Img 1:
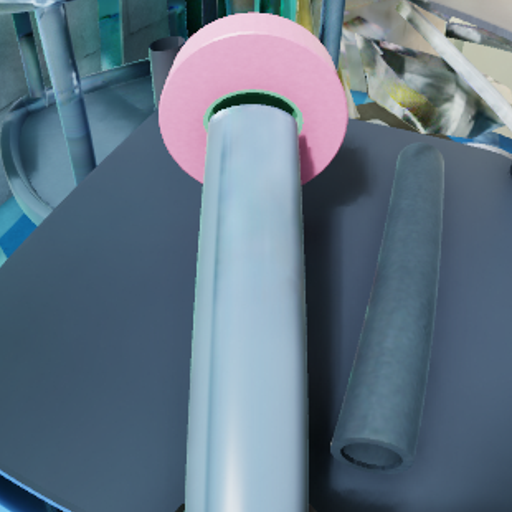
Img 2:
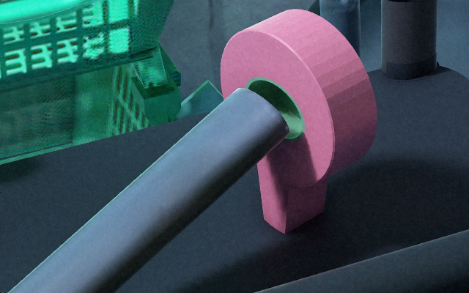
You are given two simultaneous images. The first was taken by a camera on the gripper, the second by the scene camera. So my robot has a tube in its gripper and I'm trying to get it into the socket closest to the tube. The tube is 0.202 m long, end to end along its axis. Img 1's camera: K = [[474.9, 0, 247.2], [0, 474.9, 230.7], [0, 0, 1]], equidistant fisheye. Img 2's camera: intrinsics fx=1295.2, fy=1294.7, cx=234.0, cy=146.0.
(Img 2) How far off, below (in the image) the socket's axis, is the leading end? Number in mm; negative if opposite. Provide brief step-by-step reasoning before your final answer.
Leading end at x=262, y=111, socket at x=274, y=109
Gap along the axis ≈ 6.5 mm
Pushed straight in, it lands at x=274, y=105
Its miss has a component of 3.5 px up in the image
Scale that way ≈ 2.32 px/mm
Offset = 3.5 / 2.32 = 1.5 mm
=> -1.5

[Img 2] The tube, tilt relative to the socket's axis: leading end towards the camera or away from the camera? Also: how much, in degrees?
towards, 12°

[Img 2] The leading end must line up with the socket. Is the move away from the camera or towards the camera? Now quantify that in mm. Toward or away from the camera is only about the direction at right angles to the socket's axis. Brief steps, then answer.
Img 2: leading end at x=262, y=111, socket at x=274, y=109
Img 1: leading end at x=253, y=126, socket at x=253, y=122
Let g be the gap along the axis, d the offset away from img 2's camera, and s the offset downward in img 2
s ≈ -1.5 mm
In img 2 it looks 4.8 mm out along the axis: 0.83 g + 0.56 d = 4.8
In img 1 it looks -0.1 mm across the axis (right is positive): -0.77 d + 0.64 s = -0.1
Solving: g = 6.5 mm, d = -1.1 mm
=> away, 1.1 mm
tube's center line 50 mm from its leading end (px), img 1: x=251, y=245
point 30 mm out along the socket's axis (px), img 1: x=252, y=165
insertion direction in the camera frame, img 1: [0.01, -0.67, 0.74]
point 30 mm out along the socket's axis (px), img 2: x=221, y=136
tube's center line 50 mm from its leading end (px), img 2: x=178, y=186
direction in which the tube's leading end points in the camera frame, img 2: [0.71, -0.64, 0.31]
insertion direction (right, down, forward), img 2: [0.76, -0.39, 0.52]
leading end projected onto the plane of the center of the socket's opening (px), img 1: x=253, y=118
